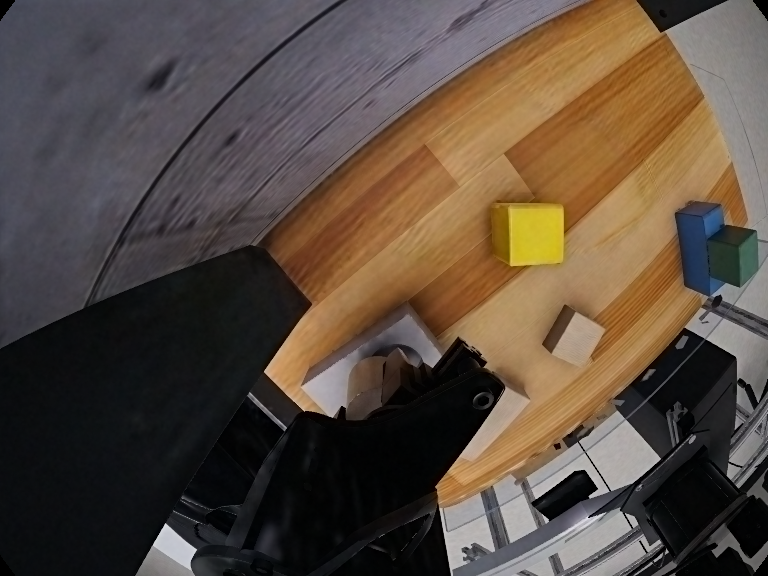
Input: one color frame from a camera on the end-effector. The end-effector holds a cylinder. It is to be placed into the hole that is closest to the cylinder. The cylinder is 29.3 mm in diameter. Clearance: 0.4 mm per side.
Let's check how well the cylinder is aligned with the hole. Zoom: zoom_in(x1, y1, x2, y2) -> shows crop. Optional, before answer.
zoom_in(290, 300, 470, 480)
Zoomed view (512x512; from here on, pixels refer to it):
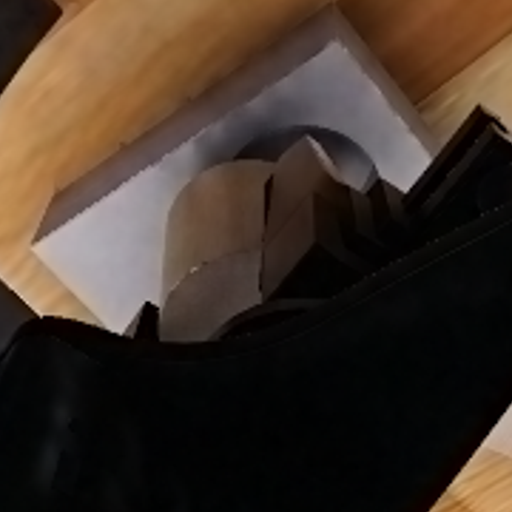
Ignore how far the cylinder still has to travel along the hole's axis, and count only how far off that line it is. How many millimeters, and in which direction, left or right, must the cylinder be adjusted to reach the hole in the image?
10 mm, right
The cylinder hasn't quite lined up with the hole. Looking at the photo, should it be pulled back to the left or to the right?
It should be pulled back to the right.
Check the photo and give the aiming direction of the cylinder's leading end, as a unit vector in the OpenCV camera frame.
[-0.06, -0.24, 0.97]
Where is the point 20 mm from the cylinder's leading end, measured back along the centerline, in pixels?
(253, 294)
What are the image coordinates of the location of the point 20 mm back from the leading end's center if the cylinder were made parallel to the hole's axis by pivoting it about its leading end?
(242, 296)
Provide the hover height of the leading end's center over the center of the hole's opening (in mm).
10 mm
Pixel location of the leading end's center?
(248, 232)
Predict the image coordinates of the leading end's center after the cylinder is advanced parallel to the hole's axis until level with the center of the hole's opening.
(250, 203)
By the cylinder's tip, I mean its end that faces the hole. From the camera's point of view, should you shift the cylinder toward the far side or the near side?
The near side
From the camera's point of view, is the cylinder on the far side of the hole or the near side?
The far side
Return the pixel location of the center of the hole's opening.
(301, 197)
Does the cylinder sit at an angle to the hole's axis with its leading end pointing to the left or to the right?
left
